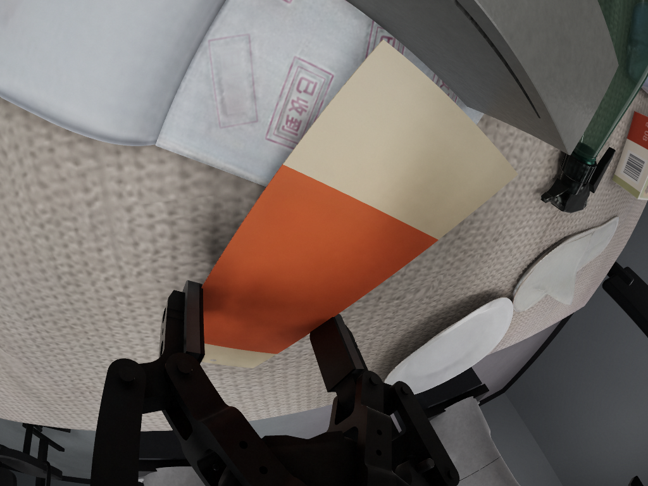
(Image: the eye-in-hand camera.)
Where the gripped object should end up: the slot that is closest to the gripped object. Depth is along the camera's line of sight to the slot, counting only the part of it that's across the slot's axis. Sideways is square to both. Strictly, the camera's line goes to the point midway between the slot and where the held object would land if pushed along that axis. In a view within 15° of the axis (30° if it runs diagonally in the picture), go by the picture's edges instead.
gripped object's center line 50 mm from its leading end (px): (356,228)
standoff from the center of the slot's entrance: 25 mm
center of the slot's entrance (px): (499,54)
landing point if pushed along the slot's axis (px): (514,54)
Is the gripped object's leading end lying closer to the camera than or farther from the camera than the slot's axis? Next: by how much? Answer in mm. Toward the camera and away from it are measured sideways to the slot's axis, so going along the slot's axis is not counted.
closer, 6 mm
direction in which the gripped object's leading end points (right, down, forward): [0.58, -0.57, -0.59]
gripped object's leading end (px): (471,119)
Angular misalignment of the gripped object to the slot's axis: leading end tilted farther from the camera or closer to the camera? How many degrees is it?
closer, 12.8°
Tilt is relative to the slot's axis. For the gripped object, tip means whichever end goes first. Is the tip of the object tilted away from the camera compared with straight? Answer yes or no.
no
